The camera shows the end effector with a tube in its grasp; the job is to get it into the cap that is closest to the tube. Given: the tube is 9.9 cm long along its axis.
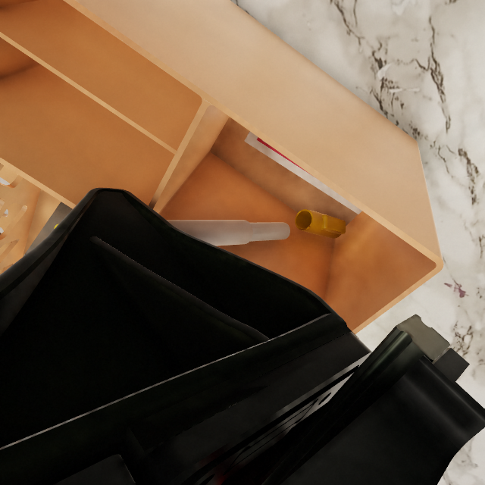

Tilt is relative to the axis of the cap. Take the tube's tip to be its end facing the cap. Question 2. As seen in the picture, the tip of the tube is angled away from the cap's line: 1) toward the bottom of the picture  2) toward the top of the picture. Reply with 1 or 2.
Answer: 2
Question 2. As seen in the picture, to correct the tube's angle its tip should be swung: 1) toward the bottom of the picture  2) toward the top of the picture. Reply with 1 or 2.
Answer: 1
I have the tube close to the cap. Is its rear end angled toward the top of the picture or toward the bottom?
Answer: Bottom
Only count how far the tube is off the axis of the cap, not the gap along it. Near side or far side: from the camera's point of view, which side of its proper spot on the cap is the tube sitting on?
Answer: Far side
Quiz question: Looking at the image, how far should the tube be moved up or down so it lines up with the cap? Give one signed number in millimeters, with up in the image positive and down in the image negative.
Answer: +7 mm
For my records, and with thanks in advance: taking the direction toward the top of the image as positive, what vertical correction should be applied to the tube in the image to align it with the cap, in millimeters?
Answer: +7 mm
